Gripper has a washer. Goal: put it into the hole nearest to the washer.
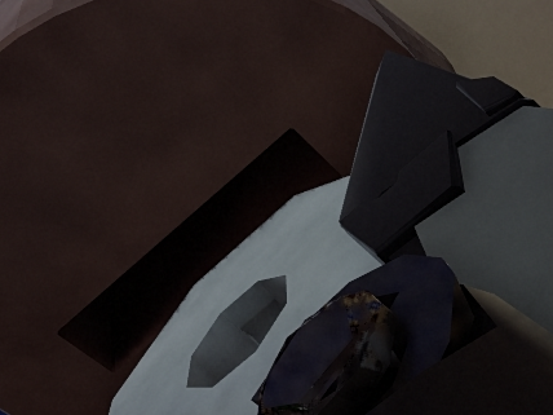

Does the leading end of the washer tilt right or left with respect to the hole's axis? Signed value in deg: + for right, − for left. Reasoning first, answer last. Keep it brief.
Leading end at (270, 265)
20 mm back along its center line: (270, 360)
If it were straight, that would be at (303, 383)
The difference has a component of 28.0 px left
At about 10.44 px/mm, that's 28.0 / 10.44 = 2.7 mm
Its back end leans asin(2.7 / 20) = 8° that way, so its leading end points right
Final answer: 8

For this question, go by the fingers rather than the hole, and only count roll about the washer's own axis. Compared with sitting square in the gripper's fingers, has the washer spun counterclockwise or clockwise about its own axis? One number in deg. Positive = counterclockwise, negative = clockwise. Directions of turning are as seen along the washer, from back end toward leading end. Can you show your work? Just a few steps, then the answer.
Across its leading end, its midline runs from (211, 316) to (332, 211)
Square in the fingers, that would run from (214, 319) to (329, 208)
So it's rolled about 3° clockwise
Final answer: -3

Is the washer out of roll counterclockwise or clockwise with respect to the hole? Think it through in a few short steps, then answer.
Across its leading end, its midline runs from (211, 316) to (332, 211)
Matched to the hole, that would run from (209, 314) to (334, 213)
So it's rolled about 2° counterclockwise
Final answer: counterclockwise

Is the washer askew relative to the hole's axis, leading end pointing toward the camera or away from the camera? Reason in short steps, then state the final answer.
Leading end at (270, 265)
20 mm back along its center line: (270, 360)
If it were straight, that would be at (303, 383)
The difference has a component of 26.0 px toward the camera
At about 7.83 px/mm, that's 26.0 / 7.83 = 3.3 mm
Its back end leans asin(3.3 / 20) = 9° that way, so its leading end points away from the camera
Final answer: away

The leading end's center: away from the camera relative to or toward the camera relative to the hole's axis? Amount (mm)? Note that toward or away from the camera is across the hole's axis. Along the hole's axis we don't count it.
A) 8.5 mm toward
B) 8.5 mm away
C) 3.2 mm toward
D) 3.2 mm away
C

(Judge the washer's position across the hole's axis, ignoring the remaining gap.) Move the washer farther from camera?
Yes
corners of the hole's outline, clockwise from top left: (55, 333), (291, 126), (346, 180), (113, 373)
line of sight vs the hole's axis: 35°
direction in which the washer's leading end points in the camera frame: [0.07, -0.38, 0.92]
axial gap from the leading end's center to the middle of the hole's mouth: 9.1 mm
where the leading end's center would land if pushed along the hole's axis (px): (258, 224)
